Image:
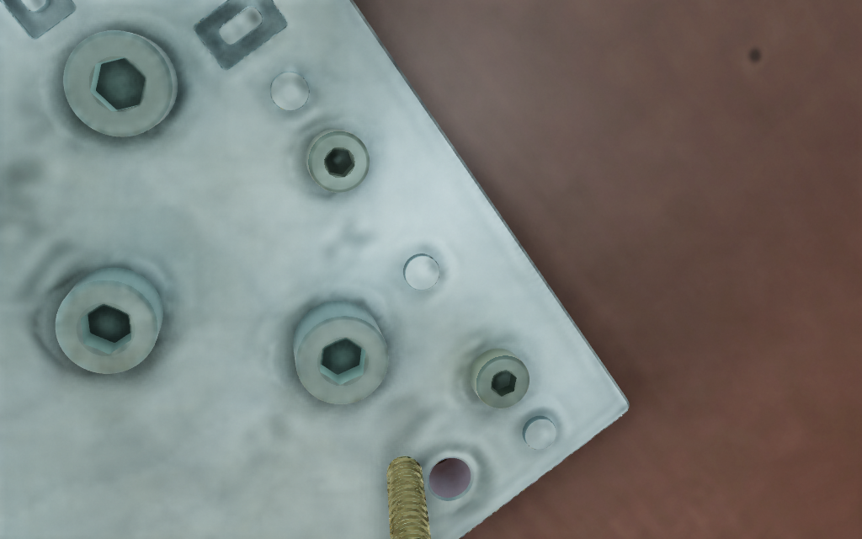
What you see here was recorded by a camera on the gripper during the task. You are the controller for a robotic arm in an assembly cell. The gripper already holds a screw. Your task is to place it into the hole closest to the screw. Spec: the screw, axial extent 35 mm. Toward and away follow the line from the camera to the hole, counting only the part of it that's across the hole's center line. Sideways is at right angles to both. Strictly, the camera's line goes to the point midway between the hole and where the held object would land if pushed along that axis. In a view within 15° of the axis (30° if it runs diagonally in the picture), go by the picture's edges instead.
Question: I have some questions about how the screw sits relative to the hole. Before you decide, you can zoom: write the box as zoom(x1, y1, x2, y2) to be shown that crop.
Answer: zoom(230, 249, 520, 539)
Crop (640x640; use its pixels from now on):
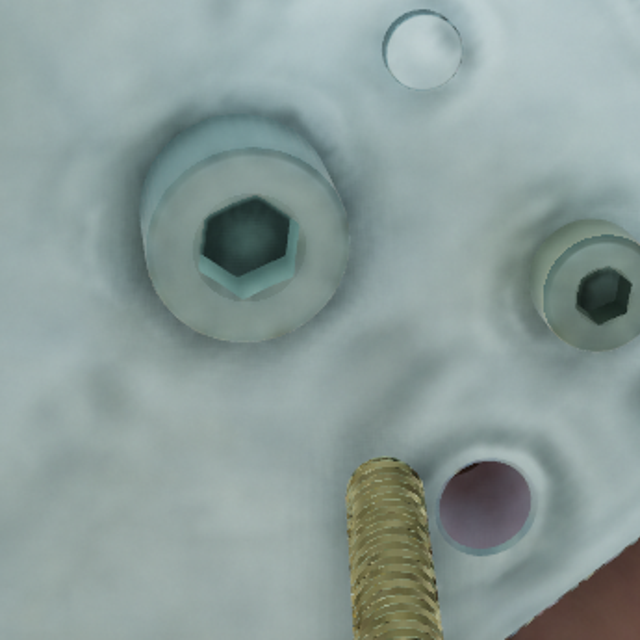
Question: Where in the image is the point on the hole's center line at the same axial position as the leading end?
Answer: [517, 570]
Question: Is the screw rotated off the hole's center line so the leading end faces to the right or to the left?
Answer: Right
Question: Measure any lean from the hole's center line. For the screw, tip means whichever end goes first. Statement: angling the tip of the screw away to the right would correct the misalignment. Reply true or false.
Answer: false
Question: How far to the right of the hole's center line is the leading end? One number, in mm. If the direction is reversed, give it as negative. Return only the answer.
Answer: -5.5
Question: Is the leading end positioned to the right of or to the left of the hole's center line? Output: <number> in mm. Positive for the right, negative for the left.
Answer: -5.5
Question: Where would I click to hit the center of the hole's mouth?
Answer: [486, 507]
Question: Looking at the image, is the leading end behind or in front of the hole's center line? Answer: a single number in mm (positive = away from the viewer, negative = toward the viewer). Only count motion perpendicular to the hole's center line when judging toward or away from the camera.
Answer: -9.6
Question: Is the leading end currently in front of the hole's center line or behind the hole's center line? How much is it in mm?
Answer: 9.6 mm in front
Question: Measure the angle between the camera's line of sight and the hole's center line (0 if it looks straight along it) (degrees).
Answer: 28.8
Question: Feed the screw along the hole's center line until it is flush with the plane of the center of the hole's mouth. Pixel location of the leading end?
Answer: [361, 424]
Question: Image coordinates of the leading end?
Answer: [384, 483]
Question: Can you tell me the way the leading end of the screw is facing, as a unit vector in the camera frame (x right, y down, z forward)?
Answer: [-0.07, -0.28, 0.96]
